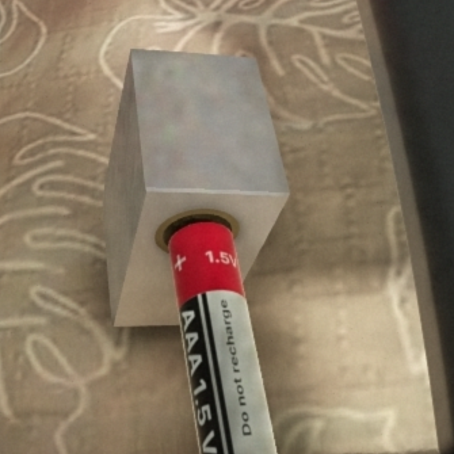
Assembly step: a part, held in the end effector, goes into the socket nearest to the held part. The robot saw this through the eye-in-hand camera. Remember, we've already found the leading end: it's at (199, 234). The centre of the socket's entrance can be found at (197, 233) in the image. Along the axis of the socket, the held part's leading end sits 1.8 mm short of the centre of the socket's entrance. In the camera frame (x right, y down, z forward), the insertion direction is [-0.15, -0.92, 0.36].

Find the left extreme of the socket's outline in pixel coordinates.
(162, 239)

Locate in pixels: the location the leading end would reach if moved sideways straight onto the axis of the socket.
(198, 243)

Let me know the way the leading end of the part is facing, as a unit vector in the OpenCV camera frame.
[-0.16, -0.90, 0.41]

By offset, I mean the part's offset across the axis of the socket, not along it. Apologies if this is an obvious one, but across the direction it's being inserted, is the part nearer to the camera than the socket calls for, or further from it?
nearer

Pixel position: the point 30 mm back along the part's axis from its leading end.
(229, 406)

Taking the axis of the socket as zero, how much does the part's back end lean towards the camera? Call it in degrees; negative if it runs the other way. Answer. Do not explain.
4

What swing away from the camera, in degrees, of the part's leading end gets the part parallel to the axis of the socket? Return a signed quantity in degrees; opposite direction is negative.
-4

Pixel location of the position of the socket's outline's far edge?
(200, 251)

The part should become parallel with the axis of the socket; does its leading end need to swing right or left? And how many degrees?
Right, 1°

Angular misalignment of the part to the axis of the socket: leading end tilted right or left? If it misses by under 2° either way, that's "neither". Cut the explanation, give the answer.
neither

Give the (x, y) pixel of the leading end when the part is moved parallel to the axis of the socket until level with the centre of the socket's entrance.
(198, 225)
